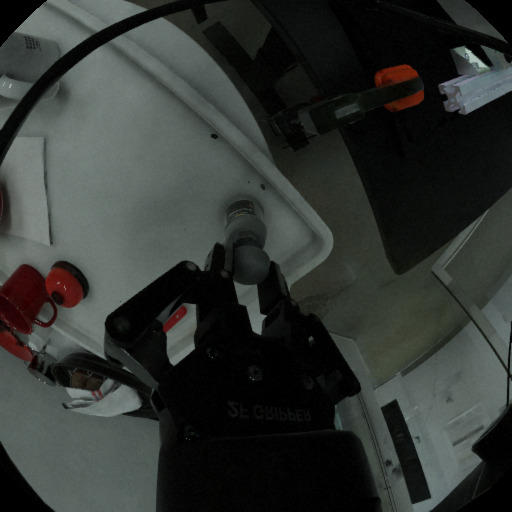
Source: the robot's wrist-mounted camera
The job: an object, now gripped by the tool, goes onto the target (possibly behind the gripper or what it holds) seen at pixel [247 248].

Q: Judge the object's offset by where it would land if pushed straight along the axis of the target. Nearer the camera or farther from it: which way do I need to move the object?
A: Farther from it.
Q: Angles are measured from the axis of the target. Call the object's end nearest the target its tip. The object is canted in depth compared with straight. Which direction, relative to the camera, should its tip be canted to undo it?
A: Away from the camera
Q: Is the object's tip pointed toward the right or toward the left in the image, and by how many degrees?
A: Toward the right, 8°
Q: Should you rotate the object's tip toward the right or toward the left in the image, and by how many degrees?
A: Toward the left, 8°
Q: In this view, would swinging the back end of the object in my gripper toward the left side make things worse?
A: Yes
